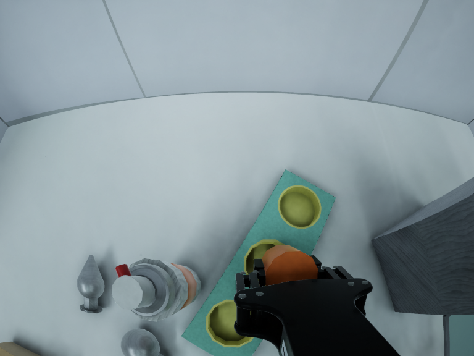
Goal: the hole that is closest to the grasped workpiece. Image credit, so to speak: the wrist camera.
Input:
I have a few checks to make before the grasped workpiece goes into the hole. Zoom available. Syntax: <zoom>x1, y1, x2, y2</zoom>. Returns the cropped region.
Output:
<zoom>220, 210, 350, 340</zoom>
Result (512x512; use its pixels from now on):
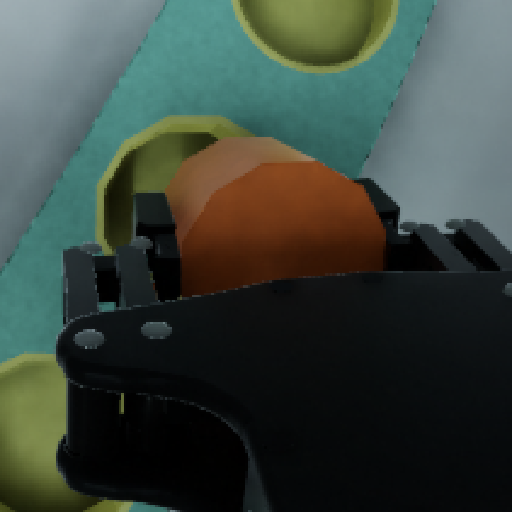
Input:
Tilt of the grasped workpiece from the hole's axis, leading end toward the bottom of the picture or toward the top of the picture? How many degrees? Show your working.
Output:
Leading end at (243, 221)
30 mm back along its center line: (274, 252)
If it were straight, that would be at (275, 214)
The difference has a component of 37.7 px toward the bottom of the picture
At about 4.7 px/mm, that's 37.7 / 4.7 = 8.0 mm
Its back end leans asin(8.0 / 30) = 15° that way, so its leading end points toward the top of the picture
=> 15° up
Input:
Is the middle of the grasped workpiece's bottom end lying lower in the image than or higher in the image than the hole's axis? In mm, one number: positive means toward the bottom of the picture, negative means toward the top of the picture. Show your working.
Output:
Leading end at (243, 221), hole at (195, 212)
Gap along the axis ≈ 7.7 mm
Pushed straight in, it lands at (237, 222)
Its miss has a component of 12.0 px toward the bottom of the picture
Scale that way ≈ 3.93 px/mm
Offset = 12.0 / 3.93 = 3.1 mm
=> 3.1
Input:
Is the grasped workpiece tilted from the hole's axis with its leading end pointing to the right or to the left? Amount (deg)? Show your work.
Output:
Leading end at (243, 221)
30 mm back along its center line: (274, 252)
If it were straight, that would be at (275, 214)
The difference has a component of 1.7 px to the left
At about 4.62 px/mm, that's 1.7 / 4.62 = 0.4 mm
Its back end leans asin(0.4 / 30) = 1° that way, so its leading end points to the right
=> 1° right
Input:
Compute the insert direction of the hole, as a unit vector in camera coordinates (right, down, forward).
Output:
[-0.03, 0.43, 0.90]
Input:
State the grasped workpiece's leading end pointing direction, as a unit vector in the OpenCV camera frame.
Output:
[-0.01, 0.17, 0.99]
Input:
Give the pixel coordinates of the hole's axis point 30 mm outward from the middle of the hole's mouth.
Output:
(219, 205)
